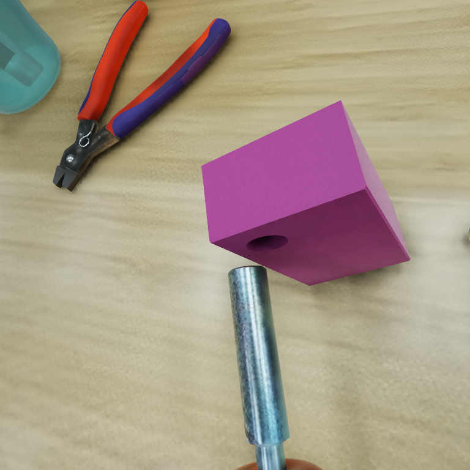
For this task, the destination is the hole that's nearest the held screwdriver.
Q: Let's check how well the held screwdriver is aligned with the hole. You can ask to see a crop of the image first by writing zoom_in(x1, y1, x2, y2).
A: zoom_in(140, 160, 380, 400)
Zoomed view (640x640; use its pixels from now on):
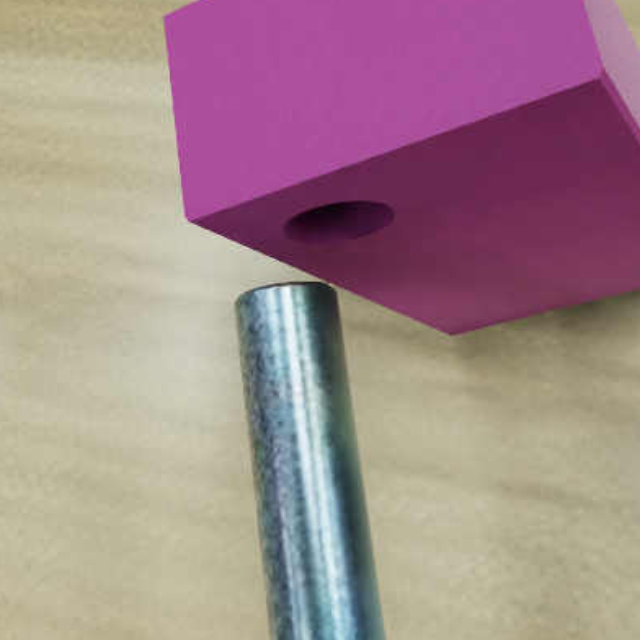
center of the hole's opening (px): [338, 223]
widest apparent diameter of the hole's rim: 114 px
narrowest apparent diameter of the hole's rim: 39 px
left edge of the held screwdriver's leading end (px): [233, 300]
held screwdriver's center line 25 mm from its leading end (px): [317, 558]
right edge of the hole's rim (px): [395, 214]
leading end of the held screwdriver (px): [284, 293]

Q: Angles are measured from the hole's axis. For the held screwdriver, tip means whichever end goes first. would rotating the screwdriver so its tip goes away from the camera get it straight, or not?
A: yes

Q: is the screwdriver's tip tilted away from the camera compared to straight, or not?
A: no

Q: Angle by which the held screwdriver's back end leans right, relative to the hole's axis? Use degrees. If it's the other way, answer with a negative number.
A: -1
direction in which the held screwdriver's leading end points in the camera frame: [-0.11, -0.94, 0.31]
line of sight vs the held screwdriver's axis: 77°
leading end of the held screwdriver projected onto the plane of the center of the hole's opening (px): [277, 244]

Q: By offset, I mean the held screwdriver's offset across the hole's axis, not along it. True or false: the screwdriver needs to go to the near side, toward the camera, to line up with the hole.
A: True
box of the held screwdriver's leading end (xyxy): [232, 279, 335, 305]
